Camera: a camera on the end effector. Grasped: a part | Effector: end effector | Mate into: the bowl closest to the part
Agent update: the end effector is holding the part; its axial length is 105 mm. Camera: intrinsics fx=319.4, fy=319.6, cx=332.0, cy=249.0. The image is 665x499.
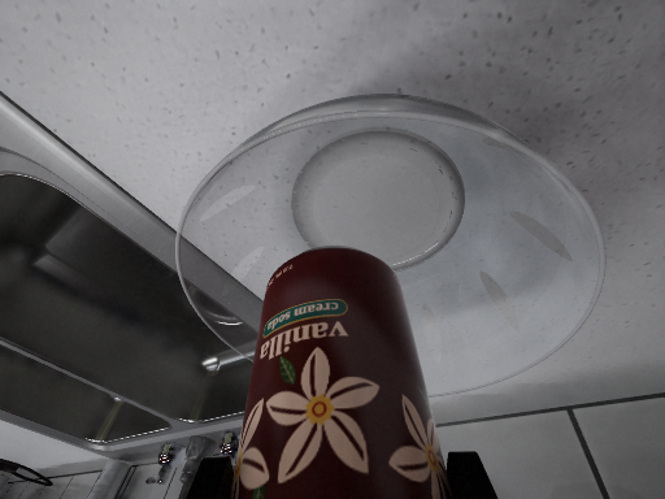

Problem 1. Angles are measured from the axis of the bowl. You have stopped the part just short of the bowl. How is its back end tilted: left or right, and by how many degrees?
Right, 8°

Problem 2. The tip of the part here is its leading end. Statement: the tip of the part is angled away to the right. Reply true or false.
false

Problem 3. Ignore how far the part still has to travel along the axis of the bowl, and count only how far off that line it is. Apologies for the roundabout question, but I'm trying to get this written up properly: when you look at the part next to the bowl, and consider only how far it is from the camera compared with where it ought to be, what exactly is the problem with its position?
It's too close to the camera

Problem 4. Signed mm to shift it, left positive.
-18.9 mm

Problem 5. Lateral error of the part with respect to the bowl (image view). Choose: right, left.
Left
